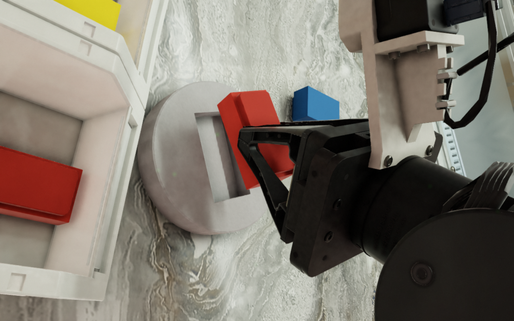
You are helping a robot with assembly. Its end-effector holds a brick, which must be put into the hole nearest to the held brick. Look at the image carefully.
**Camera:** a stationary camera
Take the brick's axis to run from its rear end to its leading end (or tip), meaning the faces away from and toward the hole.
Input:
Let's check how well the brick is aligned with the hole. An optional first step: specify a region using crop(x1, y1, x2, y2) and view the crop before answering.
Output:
crop(120, 50, 300, 230)
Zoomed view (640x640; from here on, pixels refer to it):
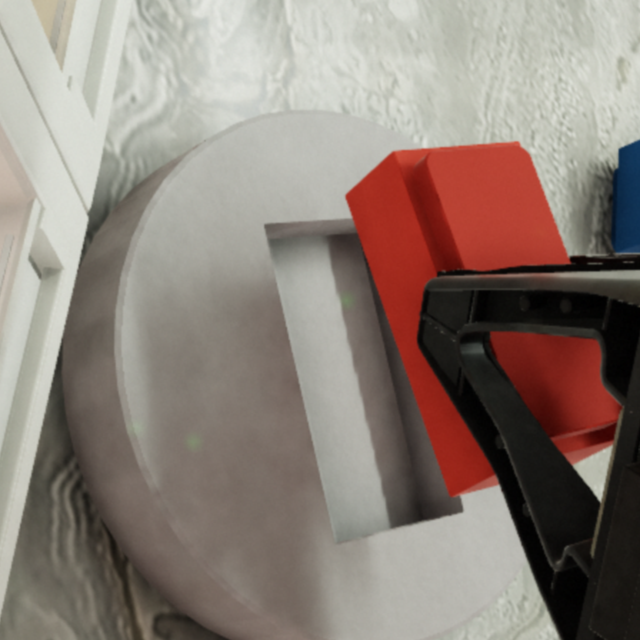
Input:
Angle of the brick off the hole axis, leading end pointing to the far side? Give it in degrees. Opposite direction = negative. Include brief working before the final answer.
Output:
If it were straight, the brick would be seen about 43° from end-on
It's seen about 40° from end-on
Its rear end leans 43 - 40 = 3° to the near side, so its leading end points to the far side
Answer: 3
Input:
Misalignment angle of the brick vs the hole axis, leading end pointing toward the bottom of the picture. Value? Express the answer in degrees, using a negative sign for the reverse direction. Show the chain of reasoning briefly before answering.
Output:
Leading end at x=459, y=332
10 mm back along its center line: x=486, y=313
If it were straight, that would be at x=492, y=321
The difference has a component of 8.7 px toward the top of the picture
At about 5.09 px/mm, that's 8.7 / 5.09 = 1.7 mm
Its rear end leans asin(1.7 / 10) = 10° that way, so its leading end points toward the bottom of the picture
Answer: 10
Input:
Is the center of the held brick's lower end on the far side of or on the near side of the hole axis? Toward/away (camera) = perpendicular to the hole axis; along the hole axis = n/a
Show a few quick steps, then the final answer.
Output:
Leading end at x=459, y=332, hole at x=367, y=372
Gap along the axis ≈ 30.6 mm
Pushed straight in, it lands at x=368, y=363
Its miss has a component of 4.5 px to the far side
Scale that way ≈ 3.59 px/mm
Offset = 4.5 / 3.59 = 1.3 mm
Answer: far side
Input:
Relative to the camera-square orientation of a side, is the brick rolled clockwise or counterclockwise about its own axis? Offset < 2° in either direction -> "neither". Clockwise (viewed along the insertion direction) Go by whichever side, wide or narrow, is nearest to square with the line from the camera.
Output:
clockwise
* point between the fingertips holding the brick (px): x=498, y=299
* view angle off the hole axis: 39°
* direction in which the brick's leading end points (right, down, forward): [-0.55, 0.34, 0.77]
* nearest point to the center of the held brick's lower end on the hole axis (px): x=458, y=341
